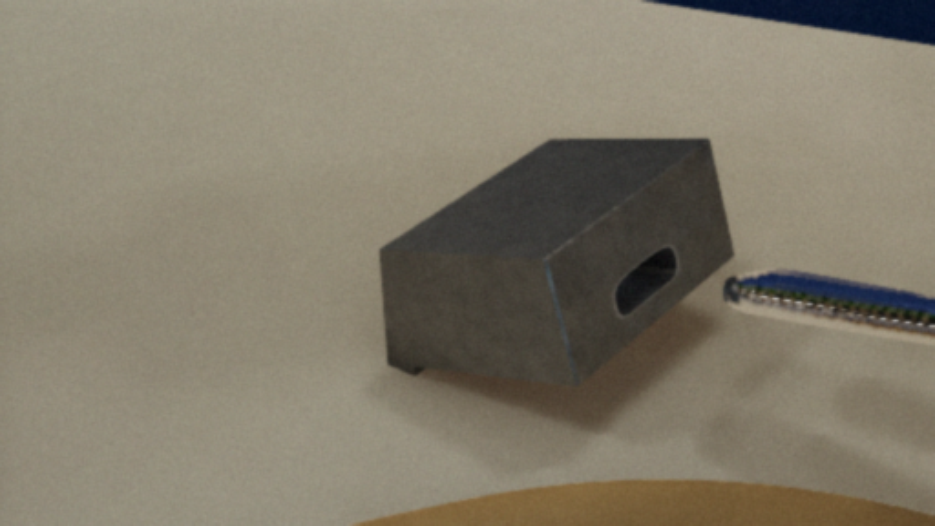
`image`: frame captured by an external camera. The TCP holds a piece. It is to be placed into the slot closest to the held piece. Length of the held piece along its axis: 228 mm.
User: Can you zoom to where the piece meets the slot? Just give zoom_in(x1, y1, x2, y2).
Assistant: zoom_in(435, 10, 935, 510)
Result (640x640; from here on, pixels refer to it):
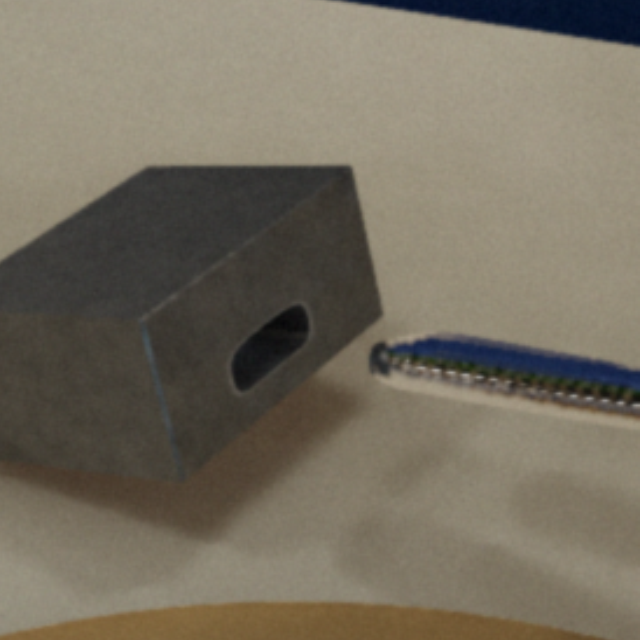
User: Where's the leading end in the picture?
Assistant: [381, 351]
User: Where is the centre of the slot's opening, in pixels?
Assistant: [270, 345]
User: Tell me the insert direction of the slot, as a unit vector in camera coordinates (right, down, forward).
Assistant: [-0.75, -0.05, 0.67]
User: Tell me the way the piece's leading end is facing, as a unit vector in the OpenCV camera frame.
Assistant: [-0.78, -0.16, 0.60]
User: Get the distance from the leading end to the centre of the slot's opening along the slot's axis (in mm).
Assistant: 17.1
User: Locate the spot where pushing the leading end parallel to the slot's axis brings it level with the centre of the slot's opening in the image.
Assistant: [286, 345]
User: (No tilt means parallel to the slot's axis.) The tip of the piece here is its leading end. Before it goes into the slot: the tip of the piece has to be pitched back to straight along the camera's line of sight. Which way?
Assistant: Away from the lens
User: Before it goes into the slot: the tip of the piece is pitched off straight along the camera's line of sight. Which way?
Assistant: Toward the lens
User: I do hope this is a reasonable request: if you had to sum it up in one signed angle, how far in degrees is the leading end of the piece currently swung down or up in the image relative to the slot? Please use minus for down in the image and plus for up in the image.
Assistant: +6°
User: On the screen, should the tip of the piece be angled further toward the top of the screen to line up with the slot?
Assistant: No
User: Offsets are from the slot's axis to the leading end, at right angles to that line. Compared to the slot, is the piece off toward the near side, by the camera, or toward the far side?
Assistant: Toward the far side, 3.9 mm.
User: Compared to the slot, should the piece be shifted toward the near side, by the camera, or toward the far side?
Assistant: Toward the near side, 3.9 mm.
